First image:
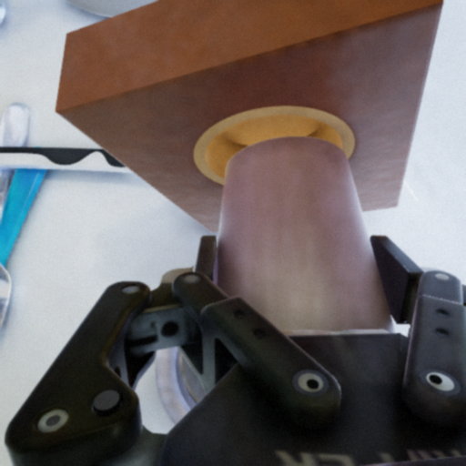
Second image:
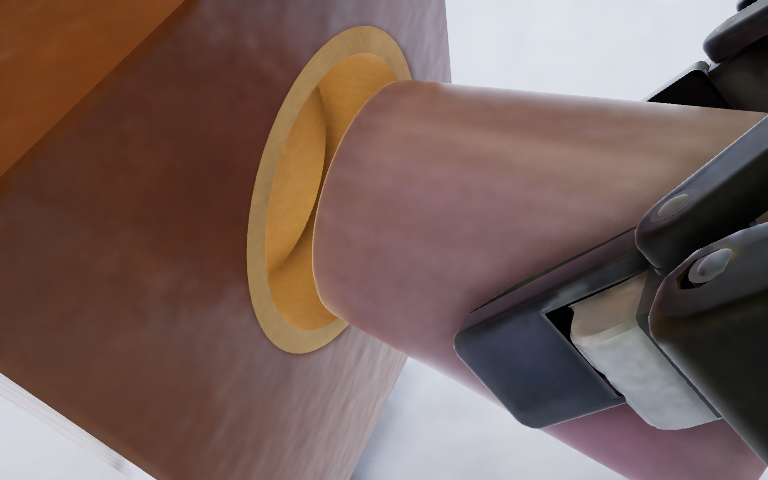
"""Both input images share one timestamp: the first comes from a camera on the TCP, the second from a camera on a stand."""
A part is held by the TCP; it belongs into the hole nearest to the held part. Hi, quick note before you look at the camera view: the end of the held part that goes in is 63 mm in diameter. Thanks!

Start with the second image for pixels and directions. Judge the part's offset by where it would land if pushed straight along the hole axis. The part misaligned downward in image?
No
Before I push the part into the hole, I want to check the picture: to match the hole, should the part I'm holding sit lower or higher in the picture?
lower
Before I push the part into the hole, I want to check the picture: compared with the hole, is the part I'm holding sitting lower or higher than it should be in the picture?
higher
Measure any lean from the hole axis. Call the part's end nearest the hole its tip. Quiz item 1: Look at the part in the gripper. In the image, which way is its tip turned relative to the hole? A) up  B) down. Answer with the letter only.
A
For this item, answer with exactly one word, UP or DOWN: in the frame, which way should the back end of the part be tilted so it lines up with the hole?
UP
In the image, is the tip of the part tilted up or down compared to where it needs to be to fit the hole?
up
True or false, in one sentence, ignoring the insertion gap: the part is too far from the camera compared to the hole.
True, it is too far from the camera.
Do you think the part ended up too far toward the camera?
No
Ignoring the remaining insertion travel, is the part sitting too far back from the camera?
Yes.
